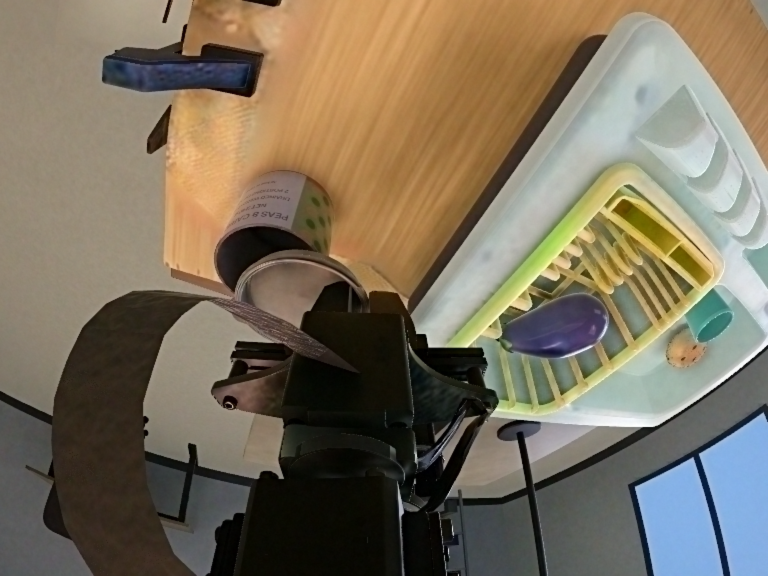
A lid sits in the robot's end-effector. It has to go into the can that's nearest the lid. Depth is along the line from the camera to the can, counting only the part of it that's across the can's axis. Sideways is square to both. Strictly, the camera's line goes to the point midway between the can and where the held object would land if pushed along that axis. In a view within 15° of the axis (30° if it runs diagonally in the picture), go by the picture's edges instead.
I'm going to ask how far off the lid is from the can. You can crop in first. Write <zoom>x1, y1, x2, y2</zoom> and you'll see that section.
<zoom>180, 120, 520, 460</zoom>
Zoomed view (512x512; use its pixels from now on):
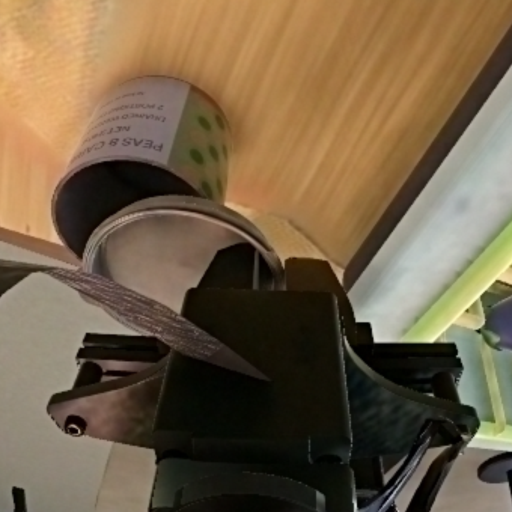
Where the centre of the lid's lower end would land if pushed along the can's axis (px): (193, 223)
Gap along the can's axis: 20 mm
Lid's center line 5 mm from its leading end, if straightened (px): (183, 276)

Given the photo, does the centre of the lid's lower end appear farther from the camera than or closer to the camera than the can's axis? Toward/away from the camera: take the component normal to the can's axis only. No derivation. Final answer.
Closer
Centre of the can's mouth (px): (133, 227)

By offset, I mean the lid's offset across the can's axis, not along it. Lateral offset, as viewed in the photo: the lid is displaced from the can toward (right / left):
Right

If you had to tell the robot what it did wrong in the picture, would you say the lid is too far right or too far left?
I'd say it's too far right.
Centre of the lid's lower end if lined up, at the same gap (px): (122, 268)
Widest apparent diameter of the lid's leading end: 179 px
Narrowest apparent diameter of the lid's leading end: 124 px
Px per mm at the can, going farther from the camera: 2.0
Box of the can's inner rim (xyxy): [54, 160, 215, 282]
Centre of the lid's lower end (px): (185, 264)
